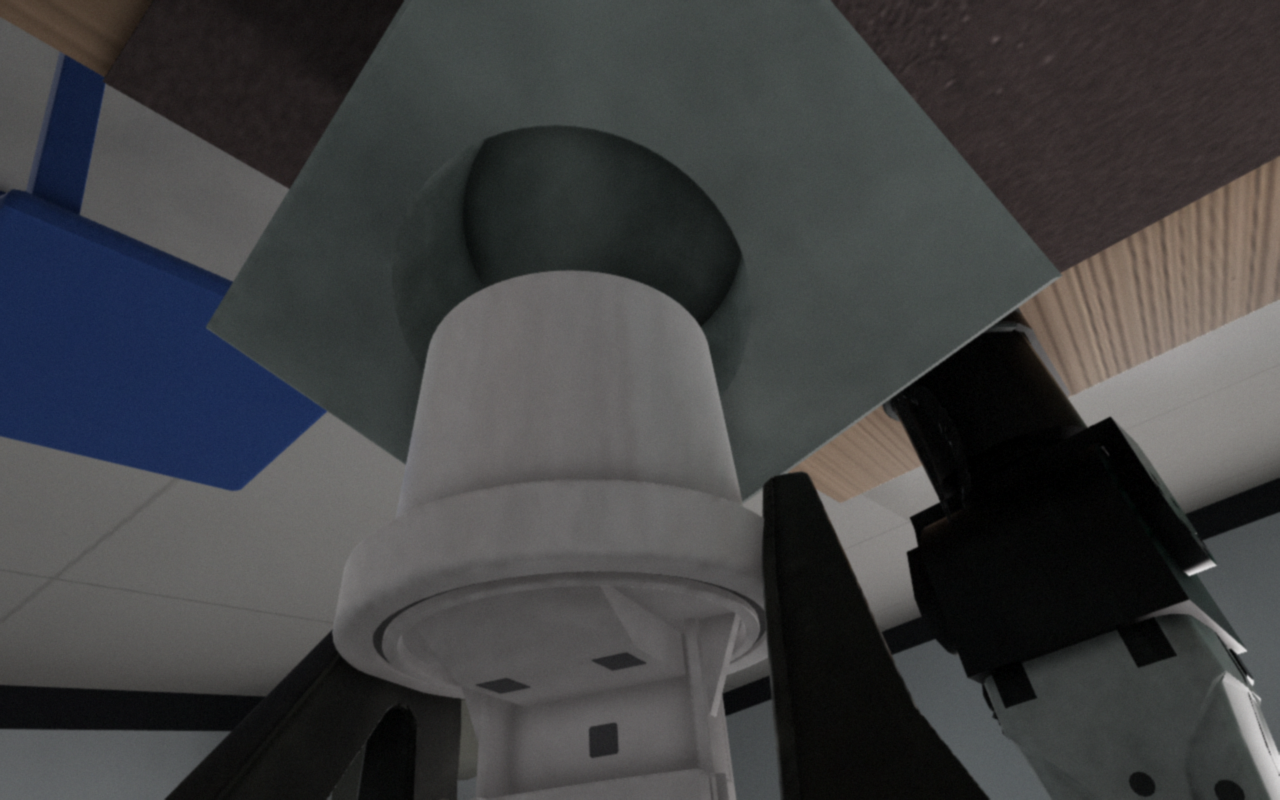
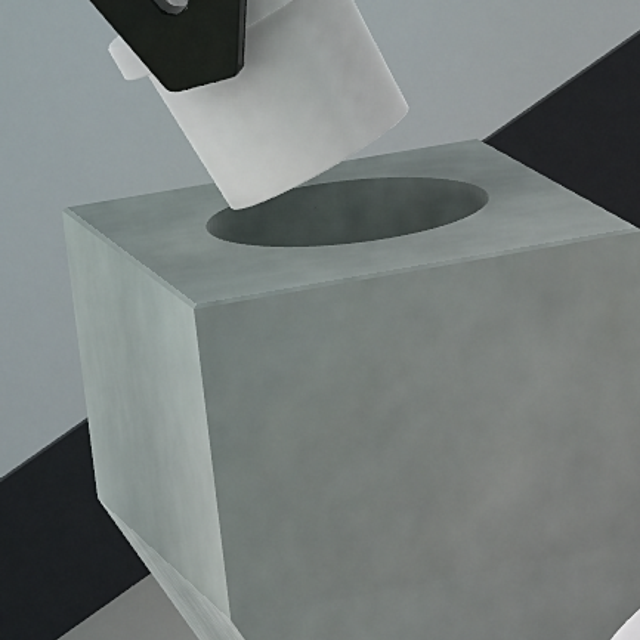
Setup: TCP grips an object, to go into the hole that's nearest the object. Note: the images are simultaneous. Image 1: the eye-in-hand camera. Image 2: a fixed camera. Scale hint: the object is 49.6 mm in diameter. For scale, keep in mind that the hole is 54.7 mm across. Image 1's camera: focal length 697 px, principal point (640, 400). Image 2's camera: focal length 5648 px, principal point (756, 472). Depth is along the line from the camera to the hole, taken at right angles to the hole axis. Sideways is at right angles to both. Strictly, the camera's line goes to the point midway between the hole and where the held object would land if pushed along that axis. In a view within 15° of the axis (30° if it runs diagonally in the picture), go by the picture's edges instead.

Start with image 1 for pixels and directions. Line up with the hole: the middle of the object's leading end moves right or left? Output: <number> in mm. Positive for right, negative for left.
-3.2

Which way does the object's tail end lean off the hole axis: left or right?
right

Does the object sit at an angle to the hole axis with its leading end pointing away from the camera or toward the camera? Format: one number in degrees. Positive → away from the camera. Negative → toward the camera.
-17
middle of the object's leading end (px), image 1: (571, 371)
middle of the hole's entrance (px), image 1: (569, 315)
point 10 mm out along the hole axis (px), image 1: (556, 346)
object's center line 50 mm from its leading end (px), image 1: (577, 764)
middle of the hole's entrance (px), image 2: (347, 211)
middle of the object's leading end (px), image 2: (320, 158)
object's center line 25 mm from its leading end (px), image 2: (256, 45)
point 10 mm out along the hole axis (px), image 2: (341, 160)
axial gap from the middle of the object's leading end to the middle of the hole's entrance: 10.9 mm
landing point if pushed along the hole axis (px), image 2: (326, 213)
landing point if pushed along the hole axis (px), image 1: (583, 336)
